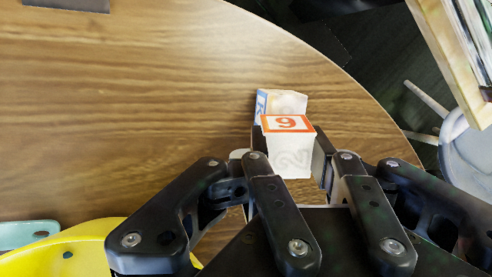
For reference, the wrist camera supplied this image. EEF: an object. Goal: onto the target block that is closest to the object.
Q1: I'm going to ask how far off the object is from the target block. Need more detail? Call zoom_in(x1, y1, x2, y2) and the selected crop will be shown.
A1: zoom_in(200, 60, 330, 190)
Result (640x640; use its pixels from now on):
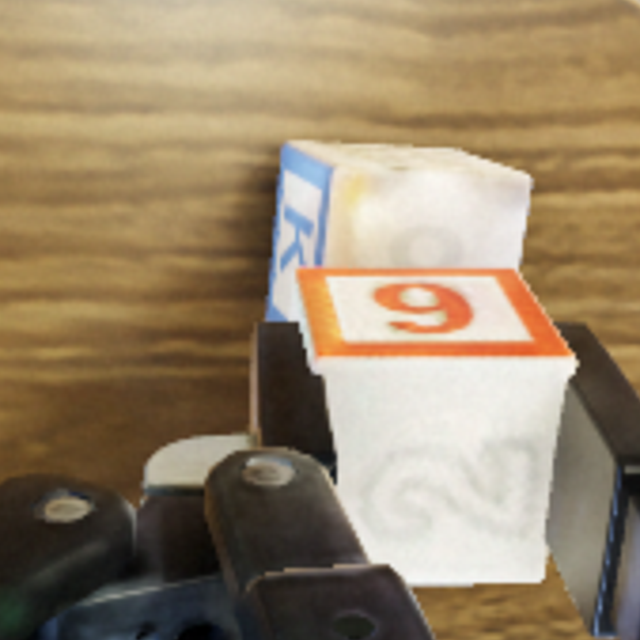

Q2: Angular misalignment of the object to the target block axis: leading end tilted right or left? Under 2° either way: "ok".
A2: Right

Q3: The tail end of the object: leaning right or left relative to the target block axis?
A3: Left

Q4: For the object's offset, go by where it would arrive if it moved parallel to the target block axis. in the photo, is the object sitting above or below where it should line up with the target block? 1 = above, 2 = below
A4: 2

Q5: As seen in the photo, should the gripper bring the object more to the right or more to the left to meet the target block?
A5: It should bring it more to the right.

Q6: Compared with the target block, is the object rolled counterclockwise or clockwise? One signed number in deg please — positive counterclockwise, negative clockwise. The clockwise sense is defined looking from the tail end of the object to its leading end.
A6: 4

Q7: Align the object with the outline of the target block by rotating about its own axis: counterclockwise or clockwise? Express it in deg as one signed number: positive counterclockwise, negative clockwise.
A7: -4

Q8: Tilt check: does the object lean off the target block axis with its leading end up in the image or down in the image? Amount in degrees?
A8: Up, 7°

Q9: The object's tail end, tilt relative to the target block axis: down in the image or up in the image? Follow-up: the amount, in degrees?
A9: Down, 7°

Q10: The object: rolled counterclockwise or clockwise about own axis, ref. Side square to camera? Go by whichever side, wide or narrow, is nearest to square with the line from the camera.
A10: Clockwise

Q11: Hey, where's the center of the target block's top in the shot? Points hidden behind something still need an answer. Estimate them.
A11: (422, 275)

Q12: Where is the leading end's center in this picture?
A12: (394, 370)

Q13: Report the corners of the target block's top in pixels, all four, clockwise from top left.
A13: (330, 164), (535, 174), (507, 377), (310, 374)

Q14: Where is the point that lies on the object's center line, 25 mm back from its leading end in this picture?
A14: (425, 459)

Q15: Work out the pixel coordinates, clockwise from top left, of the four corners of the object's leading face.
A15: (290, 261), (517, 264), (491, 470), (279, 469)

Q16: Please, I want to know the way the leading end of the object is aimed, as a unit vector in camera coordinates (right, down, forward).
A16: [-0.03, -0.43, 0.90]

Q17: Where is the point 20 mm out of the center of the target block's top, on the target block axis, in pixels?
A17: (474, 313)

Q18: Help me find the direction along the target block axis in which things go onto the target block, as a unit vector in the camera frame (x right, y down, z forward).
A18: [-0.19, -0.31, 0.93]

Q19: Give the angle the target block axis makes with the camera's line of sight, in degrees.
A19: 23°

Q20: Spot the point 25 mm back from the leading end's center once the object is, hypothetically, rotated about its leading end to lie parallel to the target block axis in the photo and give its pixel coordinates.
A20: (459, 434)

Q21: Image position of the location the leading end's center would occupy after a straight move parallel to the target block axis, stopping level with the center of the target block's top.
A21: (380, 356)
